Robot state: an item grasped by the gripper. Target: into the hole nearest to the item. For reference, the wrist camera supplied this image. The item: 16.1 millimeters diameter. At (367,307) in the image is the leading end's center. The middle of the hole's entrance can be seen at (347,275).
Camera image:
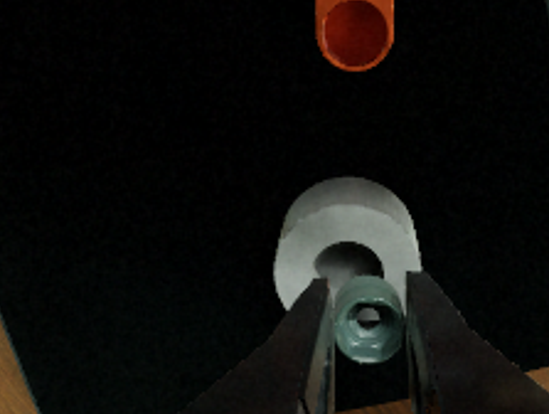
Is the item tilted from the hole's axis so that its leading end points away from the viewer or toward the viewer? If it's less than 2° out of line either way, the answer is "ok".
away
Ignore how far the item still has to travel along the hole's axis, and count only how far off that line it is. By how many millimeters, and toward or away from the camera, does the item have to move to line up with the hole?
2.3 mm toward the camera.
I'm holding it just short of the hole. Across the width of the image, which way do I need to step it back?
To the left.
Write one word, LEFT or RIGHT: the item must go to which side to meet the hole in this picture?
LEFT
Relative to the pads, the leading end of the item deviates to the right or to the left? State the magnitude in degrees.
2° left
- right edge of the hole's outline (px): (384,275)
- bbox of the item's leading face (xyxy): [332, 274, 401, 339]
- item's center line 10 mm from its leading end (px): (368,319)
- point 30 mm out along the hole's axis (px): (346,328)
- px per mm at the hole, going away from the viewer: 3.7
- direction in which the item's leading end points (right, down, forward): [-0.06, -0.04, 1.00]
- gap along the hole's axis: 14.4 mm
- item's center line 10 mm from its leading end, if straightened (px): (367,326)
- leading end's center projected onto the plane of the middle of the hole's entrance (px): (366,283)
